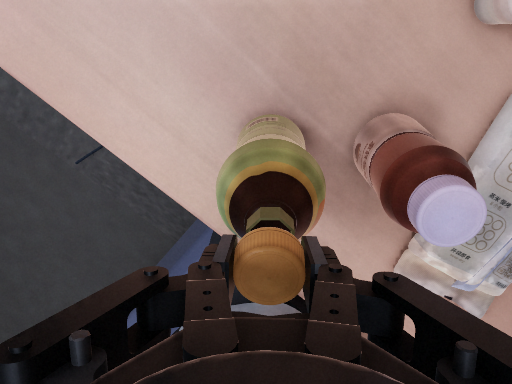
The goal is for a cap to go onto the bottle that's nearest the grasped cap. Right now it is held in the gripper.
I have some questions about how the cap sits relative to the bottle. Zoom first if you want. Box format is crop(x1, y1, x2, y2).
crop(200, 180, 320, 300)
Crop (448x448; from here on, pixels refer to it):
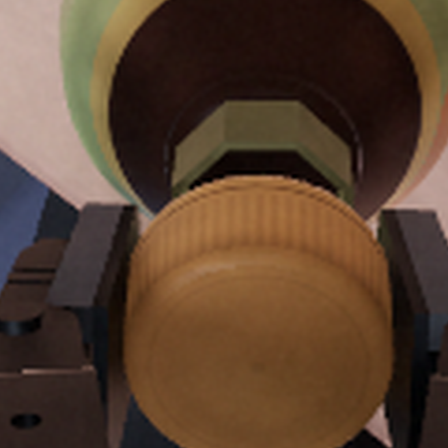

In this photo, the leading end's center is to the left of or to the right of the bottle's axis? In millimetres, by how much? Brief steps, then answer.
Leading end at [258, 283], bottle at [262, 222]
Gap along the axis ≈ 20.8 mm
Pushed straight on, it lands at [259, 202]
Its miss has a component of 2.8 px to the left
Scale that way ≈ 7.37 px/mm
Offset = 2.8 / 7.37 = 0.4 mm
Answer: left, 0.4 mm

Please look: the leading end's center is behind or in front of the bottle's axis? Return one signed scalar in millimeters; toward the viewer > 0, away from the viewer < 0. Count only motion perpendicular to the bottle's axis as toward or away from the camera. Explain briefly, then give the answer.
Leading end at [258, 283], bottle at [262, 222]
Gap along the axis ≈ 20.8 mm
Pushed straight on, it lands at [259, 202]
Its miss has a component of 20.2 px toward the viewer
Scale that way ≈ 6.5 px/mm
Offset = 20.2 / 6.5 = 3.1 mm
Answer: 3.1

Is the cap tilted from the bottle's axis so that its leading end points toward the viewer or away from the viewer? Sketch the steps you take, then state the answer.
Leading end at [258, 283]
10 mm back along its center line: [257, 333]
If it were straight, that would be at [257, 329]
The difference has a component of 4.1 px away from the viewer
At about 7.37 px/mm, that's 4.1 / 7.37 = 0.6 mm
Its back end leans asin(0.6 / 10) = 3° that way, so its leading end points toward the viewer
Answer: toward

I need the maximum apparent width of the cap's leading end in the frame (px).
261 px

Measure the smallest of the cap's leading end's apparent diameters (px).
217 px

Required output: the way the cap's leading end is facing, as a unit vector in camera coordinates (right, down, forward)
[0.04, -0.43, 0.90]

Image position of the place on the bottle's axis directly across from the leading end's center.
[261, 305]
